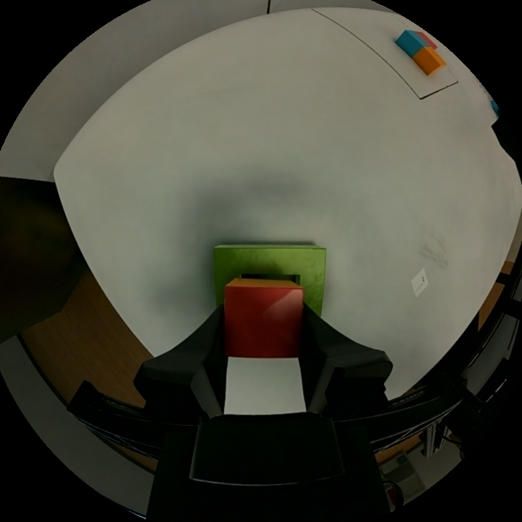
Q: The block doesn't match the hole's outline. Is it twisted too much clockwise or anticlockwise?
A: clockwise
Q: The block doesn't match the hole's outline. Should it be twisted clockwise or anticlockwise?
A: anticlockwise
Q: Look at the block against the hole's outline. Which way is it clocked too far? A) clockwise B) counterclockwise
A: A
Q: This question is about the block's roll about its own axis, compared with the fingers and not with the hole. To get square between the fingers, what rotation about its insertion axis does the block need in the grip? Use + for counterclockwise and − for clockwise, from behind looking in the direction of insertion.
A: 3°
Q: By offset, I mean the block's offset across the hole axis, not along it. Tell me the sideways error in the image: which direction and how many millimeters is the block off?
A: Left, 6 mm
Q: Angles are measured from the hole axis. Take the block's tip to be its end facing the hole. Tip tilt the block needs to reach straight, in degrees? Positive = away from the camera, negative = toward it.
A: -9°
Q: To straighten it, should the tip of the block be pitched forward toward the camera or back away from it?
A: The tip should be pitched forward toward the camera.
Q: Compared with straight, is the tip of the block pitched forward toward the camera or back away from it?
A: The tip is pitched back away from the camera.
